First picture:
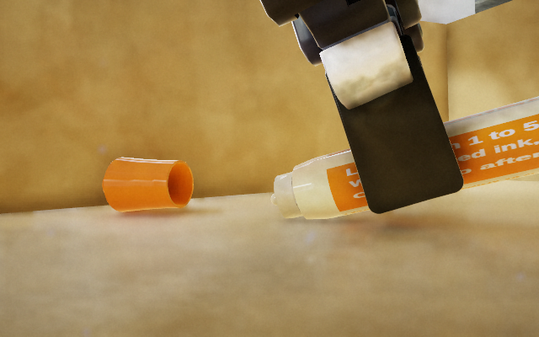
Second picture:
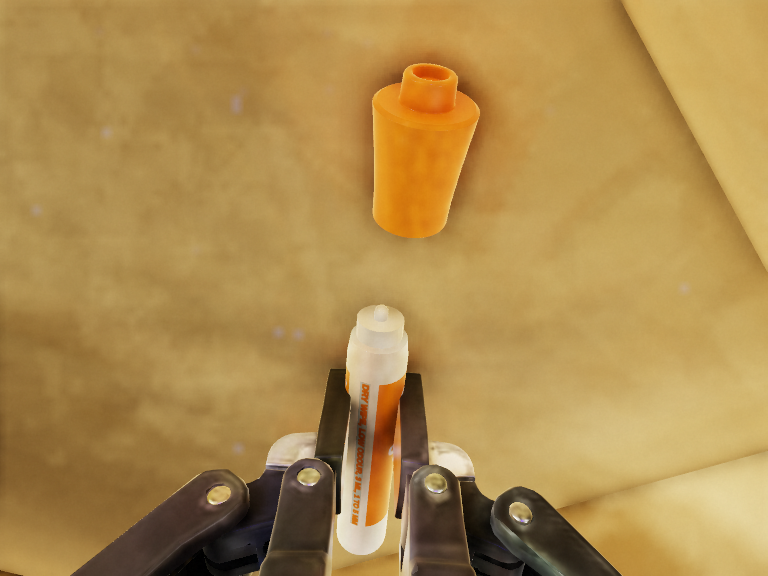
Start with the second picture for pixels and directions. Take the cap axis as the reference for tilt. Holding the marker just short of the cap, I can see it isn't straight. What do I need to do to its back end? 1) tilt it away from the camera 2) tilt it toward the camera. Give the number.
1

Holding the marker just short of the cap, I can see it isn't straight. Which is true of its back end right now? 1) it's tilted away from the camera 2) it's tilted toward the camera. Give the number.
2

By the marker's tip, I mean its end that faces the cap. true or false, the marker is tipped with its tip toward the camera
false

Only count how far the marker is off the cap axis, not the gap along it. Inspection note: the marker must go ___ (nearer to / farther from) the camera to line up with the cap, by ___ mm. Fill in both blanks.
Nearer to, 4.4 mm

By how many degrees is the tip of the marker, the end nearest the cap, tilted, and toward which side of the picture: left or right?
2° to the left

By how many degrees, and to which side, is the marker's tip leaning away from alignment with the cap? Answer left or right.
2 degrees, left

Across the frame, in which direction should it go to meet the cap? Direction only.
right
